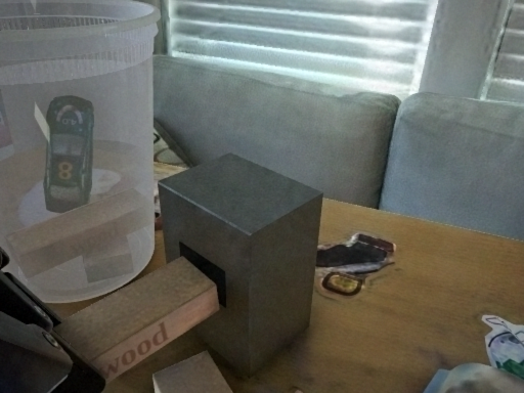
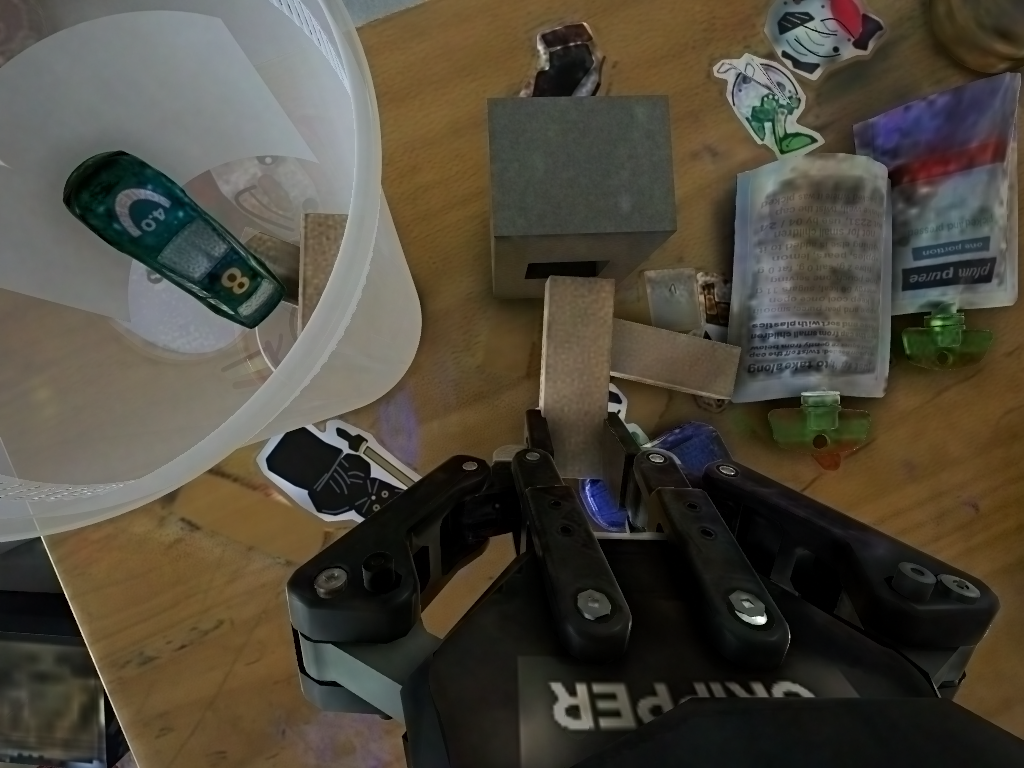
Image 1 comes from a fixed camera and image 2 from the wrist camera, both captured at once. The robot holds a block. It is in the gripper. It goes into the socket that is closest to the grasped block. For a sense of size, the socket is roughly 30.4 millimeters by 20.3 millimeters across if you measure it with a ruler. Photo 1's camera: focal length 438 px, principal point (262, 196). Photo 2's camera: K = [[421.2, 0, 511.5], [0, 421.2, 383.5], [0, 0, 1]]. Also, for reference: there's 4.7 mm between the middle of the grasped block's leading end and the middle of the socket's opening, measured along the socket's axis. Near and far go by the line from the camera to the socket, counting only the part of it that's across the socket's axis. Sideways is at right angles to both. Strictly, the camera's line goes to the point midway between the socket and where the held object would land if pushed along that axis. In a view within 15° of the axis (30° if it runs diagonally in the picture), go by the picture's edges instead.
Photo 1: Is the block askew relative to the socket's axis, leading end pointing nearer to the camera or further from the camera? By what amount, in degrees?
Nearer, 7°
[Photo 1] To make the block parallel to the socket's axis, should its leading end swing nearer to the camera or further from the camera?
Further
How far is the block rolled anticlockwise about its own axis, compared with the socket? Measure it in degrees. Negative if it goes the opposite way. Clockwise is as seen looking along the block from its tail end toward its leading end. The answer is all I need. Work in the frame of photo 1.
1
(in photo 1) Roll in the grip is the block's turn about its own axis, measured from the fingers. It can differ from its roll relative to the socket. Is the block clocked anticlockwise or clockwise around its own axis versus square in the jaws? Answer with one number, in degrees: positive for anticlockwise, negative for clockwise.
0
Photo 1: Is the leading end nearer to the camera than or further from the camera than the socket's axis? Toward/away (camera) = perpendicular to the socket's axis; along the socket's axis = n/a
Nearer
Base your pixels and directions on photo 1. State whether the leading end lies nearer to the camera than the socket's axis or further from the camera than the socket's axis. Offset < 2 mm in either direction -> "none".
Nearer
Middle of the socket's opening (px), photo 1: (202, 273)
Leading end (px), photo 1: (201, 281)
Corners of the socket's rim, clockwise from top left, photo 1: (178, 240), (225, 271), (226, 308), (181, 275)
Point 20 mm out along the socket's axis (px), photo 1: (164, 296)
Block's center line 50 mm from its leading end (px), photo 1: (86, 349)
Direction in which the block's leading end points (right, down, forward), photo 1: [0.75, -0.38, 0.54]
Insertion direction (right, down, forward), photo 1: [0.68, -0.35, 0.64]
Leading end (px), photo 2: (578, 280)
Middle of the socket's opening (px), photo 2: (565, 270)
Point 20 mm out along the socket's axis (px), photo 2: (567, 321)
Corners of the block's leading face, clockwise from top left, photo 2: (549, 274), (615, 278), (605, 286), (545, 282)
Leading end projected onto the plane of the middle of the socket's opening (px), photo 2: (578, 268)
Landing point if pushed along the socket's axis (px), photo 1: (209, 276)
